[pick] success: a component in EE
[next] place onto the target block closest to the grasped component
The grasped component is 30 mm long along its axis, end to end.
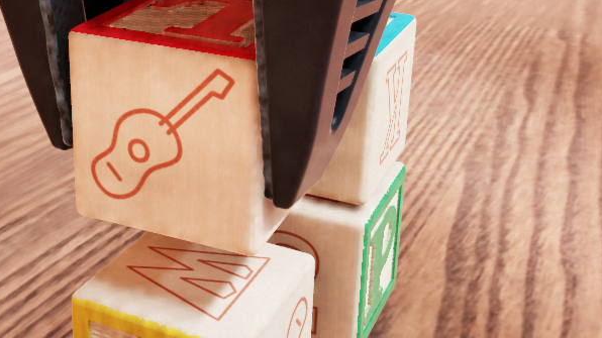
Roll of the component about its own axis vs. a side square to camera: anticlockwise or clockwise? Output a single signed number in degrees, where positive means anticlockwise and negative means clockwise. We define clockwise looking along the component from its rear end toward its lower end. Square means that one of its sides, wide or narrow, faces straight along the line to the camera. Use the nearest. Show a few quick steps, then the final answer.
Across its lower end, its midline runs from (122, 176) to (292, 214)
Square to the camera, that would run from (110, 194) to (298, 194)
So it's rolled about 25° clockwise
Answer: -25
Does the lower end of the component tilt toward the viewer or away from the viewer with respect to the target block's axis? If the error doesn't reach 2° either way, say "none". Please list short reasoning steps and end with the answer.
Lower end at (204, 194)
20 mm back along its center line: (205, 76)
If it were straight, that would be at (206, 75)
The difference has a component of 0.7 px toward the viewer
At about 2.22 px/mm, that's 0.7 / 2.22 = 0.3 mm
Its rear end leans asin(0.3 / 20) = 1° that way, so its lower end points away from the viewer
Answer: none
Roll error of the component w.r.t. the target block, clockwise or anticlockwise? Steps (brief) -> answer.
Across its lower end, its midline runs from (122, 176) to (292, 214)
Matched to the target block, that would run from (124, 174) to (291, 216)
So it's rolled about 3° anticlockwise
Answer: Anticlockwise
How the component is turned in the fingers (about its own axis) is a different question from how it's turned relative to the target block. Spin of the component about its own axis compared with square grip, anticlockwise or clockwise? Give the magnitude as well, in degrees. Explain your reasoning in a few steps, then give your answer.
Across its lower end, its midline runs from (122, 176) to (292, 214)
Square in the fingers, that would run from (124, 174) to (291, 215)
So it's rolled about 2° anticlockwise
Answer: Anticlockwise, 2°
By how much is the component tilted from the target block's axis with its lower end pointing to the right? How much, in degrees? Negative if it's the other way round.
1
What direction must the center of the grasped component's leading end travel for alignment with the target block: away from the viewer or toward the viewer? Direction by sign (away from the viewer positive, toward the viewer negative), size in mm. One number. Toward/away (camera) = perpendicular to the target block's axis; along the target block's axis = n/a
-1.3
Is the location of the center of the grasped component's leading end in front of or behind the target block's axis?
Behind
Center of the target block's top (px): (198, 271)
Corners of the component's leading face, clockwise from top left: (72, 216), (165, 141), (323, 174), (255, 262)
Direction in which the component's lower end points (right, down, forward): [-0.01, 0.95, 0.32]
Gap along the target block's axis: 13.2 mm
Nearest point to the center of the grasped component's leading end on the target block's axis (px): (198, 198)
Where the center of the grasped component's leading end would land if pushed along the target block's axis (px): (203, 267)
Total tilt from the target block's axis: 1°
